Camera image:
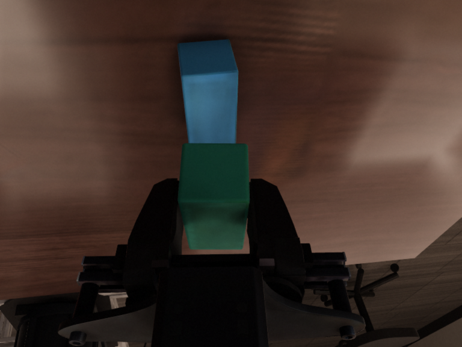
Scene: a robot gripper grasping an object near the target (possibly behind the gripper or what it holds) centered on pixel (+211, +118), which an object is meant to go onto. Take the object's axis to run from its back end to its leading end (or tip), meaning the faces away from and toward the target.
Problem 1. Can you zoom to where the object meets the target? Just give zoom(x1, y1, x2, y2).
zoom(90, 20, 360, 290)
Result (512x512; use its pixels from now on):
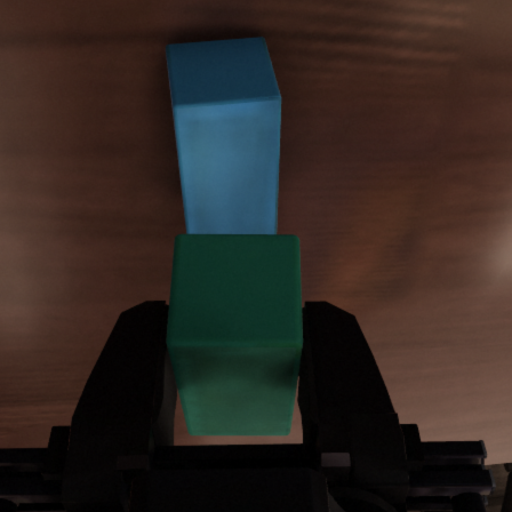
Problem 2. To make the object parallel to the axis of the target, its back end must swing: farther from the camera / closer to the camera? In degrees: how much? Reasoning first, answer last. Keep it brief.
Leading end at (239, 297)
20 mm back along its center line: (238, 365)
If it were straight, that would be at (250, 359)
The difference has a component of 5.2 px farther from the camera
At about 2.12 px/mm, that's 5.2 / 2.12 = 2.5 mm
Its back end leans asin(2.5 / 20) = 7° that way, so its leading end points closer to the camera
Final answer: 7° closer
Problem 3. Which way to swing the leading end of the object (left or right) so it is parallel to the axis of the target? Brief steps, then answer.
Leading end at (239, 297)
20 mm back along its center line: (238, 365)
If it were straight, that would be at (250, 359)
The difference has a component of 13.3 px left
At about 3.97 px/mm, that's 13.3 / 3.97 = 3.4 mm
Its back end leans asin(3.4 / 20) = 10° that way, so its leading end points right
Final answer: left
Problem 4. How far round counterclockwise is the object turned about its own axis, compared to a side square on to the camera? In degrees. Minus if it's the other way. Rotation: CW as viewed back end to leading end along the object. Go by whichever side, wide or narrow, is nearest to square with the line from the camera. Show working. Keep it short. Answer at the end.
Across its leading end, its midline runs from (184, 296) to (293, 297)
Square to the camera, that would run from (184, 296) to (293, 298)
So it's rolled about 1° counterclockwise
Final answer: 1
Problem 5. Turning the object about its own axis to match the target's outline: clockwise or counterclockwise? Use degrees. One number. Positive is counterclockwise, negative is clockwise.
0
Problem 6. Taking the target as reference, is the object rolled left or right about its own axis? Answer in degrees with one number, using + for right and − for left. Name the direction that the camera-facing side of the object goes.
0
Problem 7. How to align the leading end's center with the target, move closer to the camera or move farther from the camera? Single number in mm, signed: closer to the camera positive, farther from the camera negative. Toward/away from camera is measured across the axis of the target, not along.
6.8
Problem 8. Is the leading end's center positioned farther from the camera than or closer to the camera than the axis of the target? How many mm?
6.8 mm farther
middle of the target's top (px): (231, 187)
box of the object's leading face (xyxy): [173, 231, 300, 346]
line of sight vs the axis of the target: 44°
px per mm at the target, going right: 3.4
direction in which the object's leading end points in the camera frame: [-0.01, -0.86, 0.50]
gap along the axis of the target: 34.8 mm
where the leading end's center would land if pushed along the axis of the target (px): (222, 205)
